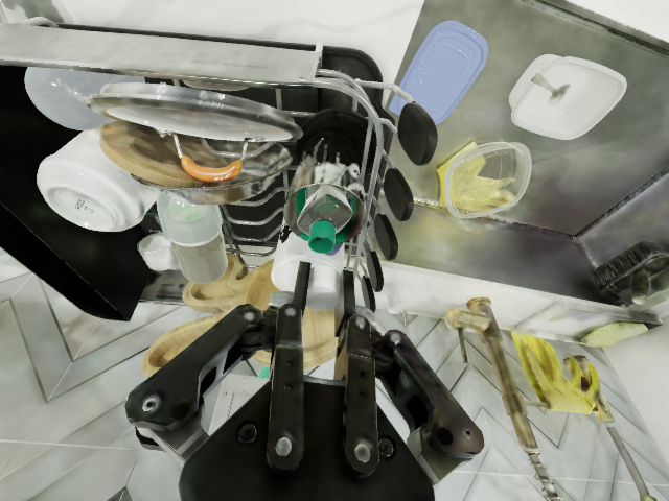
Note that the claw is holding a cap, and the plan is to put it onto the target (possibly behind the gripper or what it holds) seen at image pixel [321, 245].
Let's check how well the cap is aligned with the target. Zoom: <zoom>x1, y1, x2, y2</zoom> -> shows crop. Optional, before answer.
<zoom>260, 200, 380, 320</zoom>
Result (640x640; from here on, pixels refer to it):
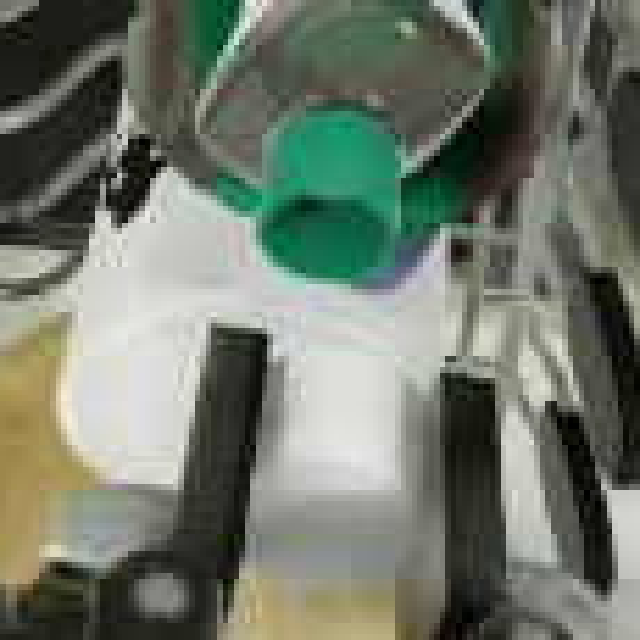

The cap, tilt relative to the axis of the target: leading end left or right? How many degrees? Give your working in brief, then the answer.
Leading end at (328, 416)
10 mm back along its center line: (325, 475)
If it were straight, that would be at (322, 485)
The difference has a component of 2.6 px right
At about 8.4 px/mm, that's 2.6 / 8.4 = 0.3 mm
Its back end leans asin(0.3 / 10) = 2° that way, so its leading end points left
=> left, 2°

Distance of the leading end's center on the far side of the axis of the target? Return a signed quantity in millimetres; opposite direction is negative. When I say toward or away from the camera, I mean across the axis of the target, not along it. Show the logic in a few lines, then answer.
Leading end at (328, 416), target at (326, 237)
Gap along the axis ≈ 34.7 mm
Pushed straight on, it lands at (345, 211)
Its miss has a component of 28.2 px toward the camera
Scale that way ≈ 4.77 px/mm
Offset = 28.2 / 4.77 = 5.9 mm
=> -5.9

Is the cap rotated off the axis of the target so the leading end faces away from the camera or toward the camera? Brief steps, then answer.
If it were straight, the cap would be seen about 55° from end-on
It's seen about 45° from end-on
Its back end leans 55 - 45 = 10° toward the camera, so its leading end points away from the camera
=> away

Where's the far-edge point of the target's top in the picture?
(323, 283)

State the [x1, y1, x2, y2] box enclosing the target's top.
[255, 189, 397, 283]

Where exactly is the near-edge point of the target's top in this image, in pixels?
(331, 188)

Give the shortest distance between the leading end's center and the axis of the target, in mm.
6.3 mm

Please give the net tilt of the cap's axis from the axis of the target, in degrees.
11°
